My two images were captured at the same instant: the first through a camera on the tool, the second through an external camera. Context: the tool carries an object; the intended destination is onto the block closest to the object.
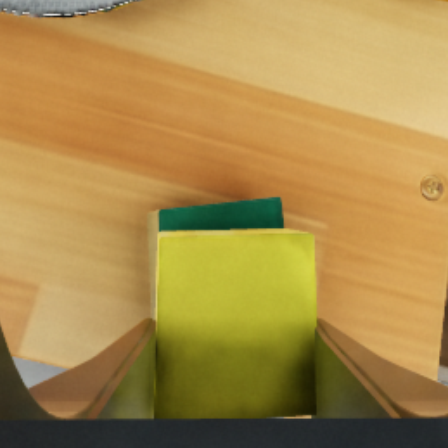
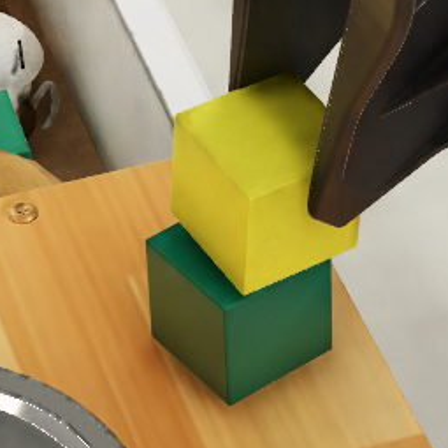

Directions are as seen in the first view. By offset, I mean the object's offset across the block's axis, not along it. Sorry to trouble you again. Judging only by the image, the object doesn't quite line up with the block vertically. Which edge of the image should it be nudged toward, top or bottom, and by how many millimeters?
Top, 6.1 mm
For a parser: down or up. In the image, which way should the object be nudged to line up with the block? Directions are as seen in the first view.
up
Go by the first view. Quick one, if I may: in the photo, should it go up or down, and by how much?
Up, 6.1 mm
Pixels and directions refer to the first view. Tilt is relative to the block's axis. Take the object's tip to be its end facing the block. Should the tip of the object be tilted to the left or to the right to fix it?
The tip should be tilted to the left.
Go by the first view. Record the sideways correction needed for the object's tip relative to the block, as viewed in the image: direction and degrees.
Left, 5°
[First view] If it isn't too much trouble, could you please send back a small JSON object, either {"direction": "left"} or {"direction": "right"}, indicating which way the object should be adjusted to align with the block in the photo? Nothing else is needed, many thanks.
{"direction": "right"}
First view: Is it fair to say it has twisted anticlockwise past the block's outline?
No
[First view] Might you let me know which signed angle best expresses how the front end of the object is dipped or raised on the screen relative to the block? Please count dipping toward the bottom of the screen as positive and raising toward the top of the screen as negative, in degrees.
-2°
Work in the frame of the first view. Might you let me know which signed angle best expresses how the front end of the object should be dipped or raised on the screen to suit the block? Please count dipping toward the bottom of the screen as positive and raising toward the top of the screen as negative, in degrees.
+2°
